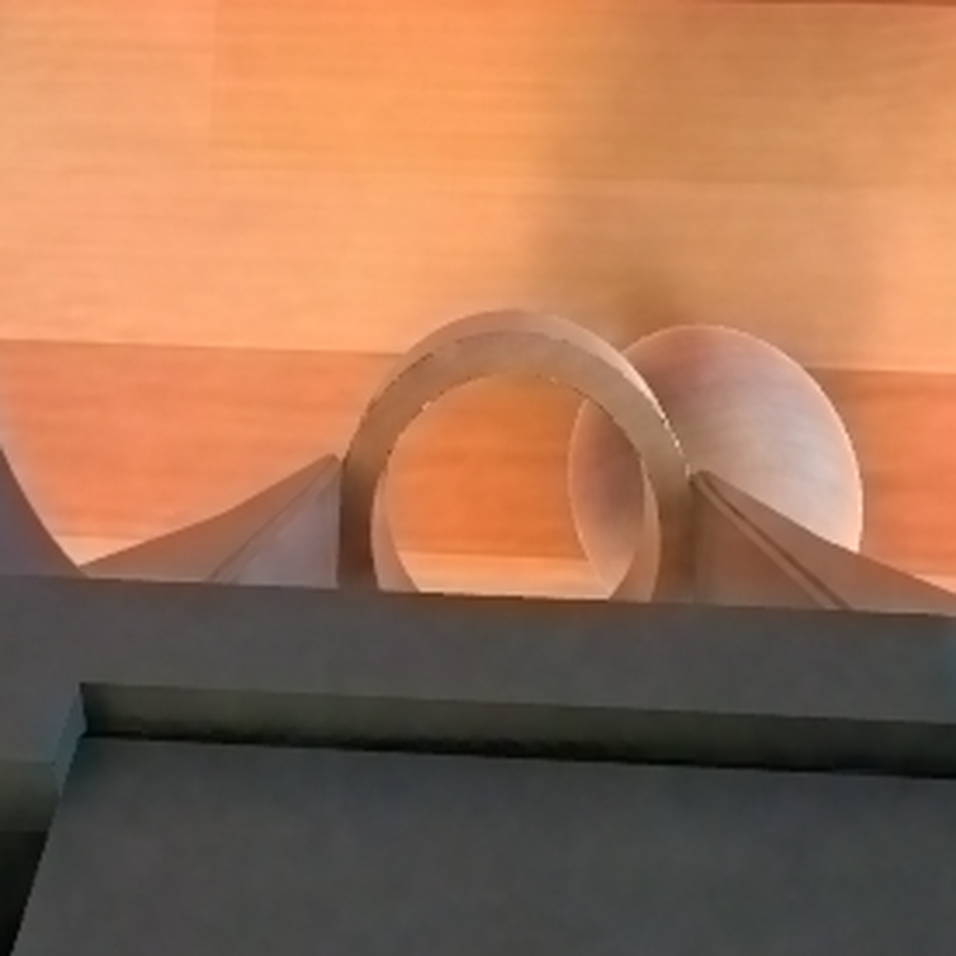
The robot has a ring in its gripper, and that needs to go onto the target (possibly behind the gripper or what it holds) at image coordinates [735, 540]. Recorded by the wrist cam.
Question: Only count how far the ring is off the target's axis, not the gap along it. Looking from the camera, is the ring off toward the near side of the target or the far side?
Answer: Near side

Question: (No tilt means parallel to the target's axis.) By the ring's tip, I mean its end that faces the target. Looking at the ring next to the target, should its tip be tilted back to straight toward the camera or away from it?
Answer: Its tip should be tilted back toward the camera.

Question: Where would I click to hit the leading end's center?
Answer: (514,489)

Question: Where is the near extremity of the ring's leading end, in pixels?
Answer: (480,312)

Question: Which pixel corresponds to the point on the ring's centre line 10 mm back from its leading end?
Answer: (514,516)

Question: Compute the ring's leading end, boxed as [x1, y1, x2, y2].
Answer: [349, 310, 682, 683]

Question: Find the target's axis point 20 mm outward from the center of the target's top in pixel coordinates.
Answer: (766,615)

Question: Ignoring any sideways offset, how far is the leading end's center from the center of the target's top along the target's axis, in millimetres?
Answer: 7.8 mm

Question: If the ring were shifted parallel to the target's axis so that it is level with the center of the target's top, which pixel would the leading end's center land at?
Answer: (514,467)

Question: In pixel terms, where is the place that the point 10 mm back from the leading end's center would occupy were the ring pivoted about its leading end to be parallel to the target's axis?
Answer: (513,522)

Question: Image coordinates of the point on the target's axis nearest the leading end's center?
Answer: (746,567)

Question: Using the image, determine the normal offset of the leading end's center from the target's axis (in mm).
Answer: 29.0
